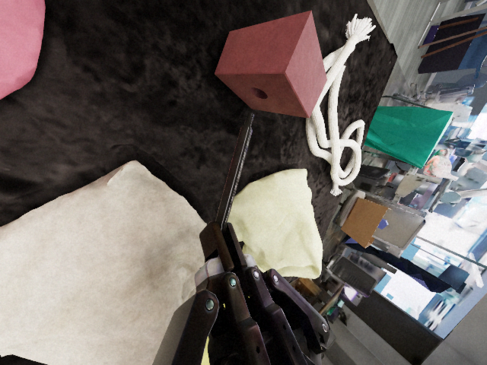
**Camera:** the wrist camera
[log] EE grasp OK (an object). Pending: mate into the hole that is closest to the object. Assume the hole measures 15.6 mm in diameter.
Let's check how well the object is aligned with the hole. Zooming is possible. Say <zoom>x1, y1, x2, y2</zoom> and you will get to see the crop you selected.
<zoom>190, 70, 290, 170</zoom>
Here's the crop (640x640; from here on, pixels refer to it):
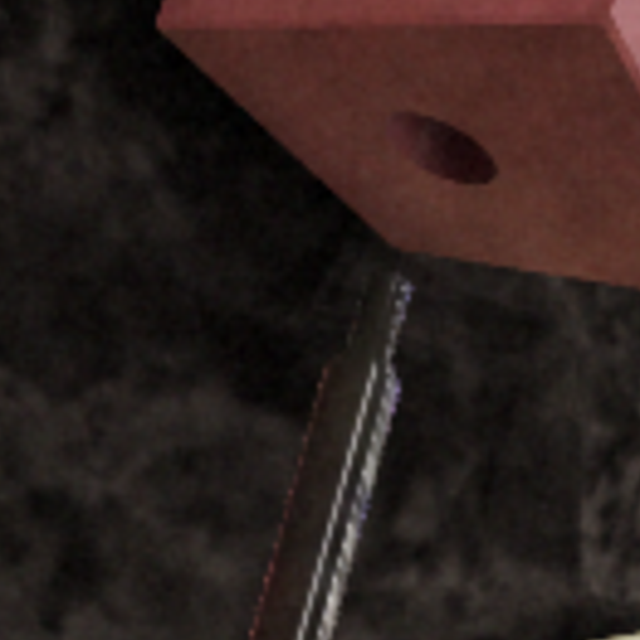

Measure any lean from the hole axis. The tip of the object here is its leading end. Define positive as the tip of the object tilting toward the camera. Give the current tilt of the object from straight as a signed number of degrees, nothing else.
-10

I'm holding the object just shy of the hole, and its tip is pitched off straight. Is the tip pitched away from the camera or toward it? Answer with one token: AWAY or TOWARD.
AWAY

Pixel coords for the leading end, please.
(388, 282)

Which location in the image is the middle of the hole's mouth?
(440, 150)

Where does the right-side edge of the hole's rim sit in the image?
(495, 177)

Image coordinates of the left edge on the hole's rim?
(383, 122)

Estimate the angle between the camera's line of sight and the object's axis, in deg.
66°

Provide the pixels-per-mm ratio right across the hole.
8.0

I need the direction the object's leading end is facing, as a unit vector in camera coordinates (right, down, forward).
[0.26, -0.96, 0.01]

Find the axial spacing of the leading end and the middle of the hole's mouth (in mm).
17 mm

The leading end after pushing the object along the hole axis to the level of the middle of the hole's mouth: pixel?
(443, 149)
